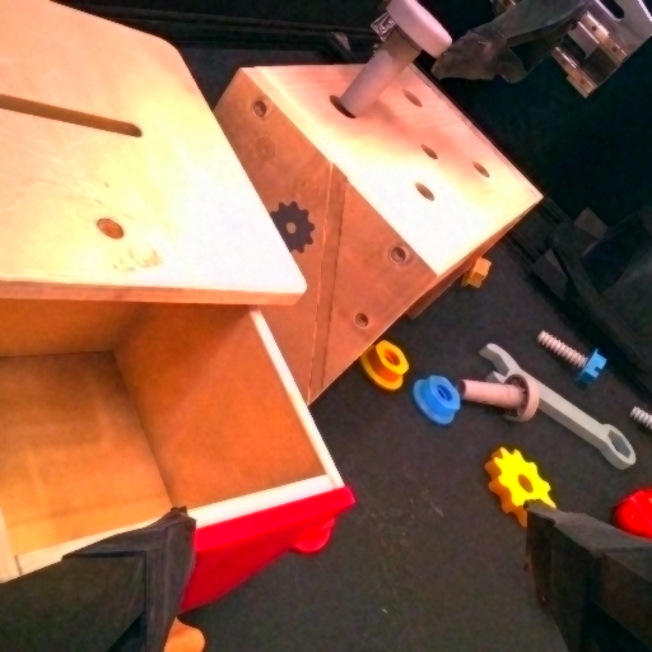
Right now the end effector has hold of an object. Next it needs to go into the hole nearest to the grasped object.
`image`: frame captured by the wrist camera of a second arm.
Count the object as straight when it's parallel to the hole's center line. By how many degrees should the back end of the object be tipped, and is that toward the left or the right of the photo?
3°, toward the left.
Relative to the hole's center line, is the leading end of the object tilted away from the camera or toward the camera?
toward
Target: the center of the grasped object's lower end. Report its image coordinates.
(349, 108)
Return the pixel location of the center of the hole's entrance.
(342, 106)
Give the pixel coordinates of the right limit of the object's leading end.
(359, 117)
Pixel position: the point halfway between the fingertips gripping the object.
(411, 32)
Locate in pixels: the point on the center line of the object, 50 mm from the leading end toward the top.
(418, 26)
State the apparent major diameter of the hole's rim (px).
34 px
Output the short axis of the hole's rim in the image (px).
11 px
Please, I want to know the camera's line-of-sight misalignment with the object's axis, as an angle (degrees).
76°
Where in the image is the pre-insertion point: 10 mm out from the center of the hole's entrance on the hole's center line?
(354, 91)
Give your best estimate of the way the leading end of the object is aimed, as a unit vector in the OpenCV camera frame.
[-0.63, 0.62, 0.47]
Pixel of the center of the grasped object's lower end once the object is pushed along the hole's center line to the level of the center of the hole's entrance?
(348, 110)
